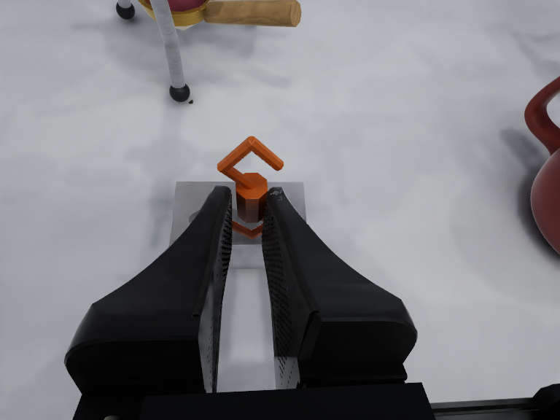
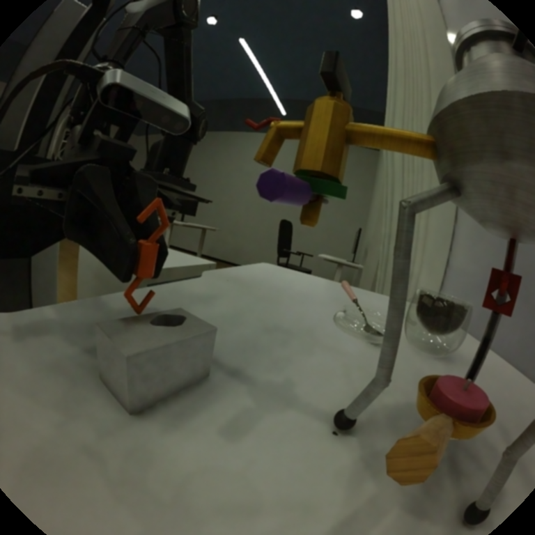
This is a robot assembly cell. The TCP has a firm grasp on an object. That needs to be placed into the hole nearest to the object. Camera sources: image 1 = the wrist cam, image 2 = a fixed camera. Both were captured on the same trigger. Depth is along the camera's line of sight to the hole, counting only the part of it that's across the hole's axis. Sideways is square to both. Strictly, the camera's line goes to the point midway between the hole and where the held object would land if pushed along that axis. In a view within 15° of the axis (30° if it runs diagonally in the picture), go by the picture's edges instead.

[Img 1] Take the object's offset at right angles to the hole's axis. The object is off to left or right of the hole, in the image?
Right
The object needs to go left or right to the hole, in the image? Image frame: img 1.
Left
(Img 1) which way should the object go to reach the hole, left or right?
left
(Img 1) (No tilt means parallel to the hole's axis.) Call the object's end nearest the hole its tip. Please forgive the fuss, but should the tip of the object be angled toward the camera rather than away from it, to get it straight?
No
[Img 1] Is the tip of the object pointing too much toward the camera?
Yes
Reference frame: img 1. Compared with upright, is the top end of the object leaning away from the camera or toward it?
away
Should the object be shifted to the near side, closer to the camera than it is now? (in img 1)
No
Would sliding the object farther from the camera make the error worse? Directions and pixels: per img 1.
No
